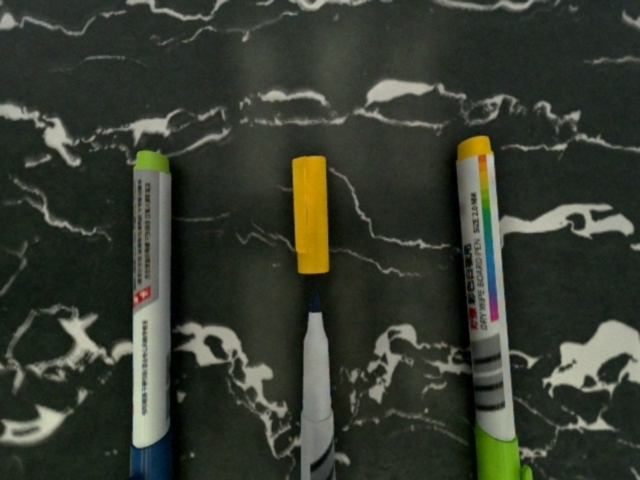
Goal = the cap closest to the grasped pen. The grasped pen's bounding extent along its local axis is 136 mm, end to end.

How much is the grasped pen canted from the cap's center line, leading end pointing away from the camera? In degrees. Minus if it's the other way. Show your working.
Leading end at (314, 289)
50 mm back along its center line: (318, 463)
If it were straight, that would be at (320, 436)
The difference has a component of 29.9 px closer to the camera
At about 3.16 px/mm, that's 29.9 / 3.16 = 9.5 mm
Its back end leans asin(9.5 / 50) = 11° that way, so its leading end points farther from the camera
Answer: 11

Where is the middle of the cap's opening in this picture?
(313, 271)

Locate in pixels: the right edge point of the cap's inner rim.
(326, 270)

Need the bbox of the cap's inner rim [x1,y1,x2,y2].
[300, 270, 326, 273]

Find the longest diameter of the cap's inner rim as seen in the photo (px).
26

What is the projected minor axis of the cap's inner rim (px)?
3

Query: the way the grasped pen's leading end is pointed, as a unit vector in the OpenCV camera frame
[-0.02, -0.97, 0.23]

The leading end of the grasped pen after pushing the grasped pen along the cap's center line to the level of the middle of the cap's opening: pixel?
(314, 271)

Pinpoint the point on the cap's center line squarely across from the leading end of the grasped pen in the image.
(314, 289)
